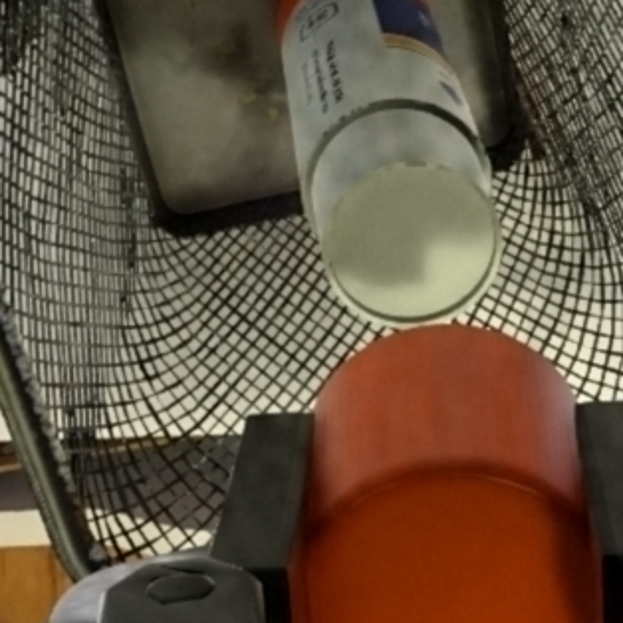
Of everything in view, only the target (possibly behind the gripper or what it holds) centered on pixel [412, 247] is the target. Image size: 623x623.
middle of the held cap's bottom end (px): (446, 446)
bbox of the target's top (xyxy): [321, 160, 503, 329]
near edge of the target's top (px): (391, 163)
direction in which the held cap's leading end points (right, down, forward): [-0.05, -0.53, 0.84]
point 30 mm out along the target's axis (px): (440, 351)
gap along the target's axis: 64.9 mm
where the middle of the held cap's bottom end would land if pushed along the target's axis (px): (384, 193)
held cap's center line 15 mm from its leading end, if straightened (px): (467, 529)

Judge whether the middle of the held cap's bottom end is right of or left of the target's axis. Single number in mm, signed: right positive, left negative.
-1.8

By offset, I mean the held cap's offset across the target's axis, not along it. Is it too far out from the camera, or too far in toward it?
Too far in toward the camera, 8.2 mm.

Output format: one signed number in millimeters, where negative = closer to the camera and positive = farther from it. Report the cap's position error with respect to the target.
-8.2

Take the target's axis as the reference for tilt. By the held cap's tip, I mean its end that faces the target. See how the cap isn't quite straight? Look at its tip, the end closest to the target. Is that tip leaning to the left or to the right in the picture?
Right

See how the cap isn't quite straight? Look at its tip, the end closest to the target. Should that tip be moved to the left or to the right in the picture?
Left
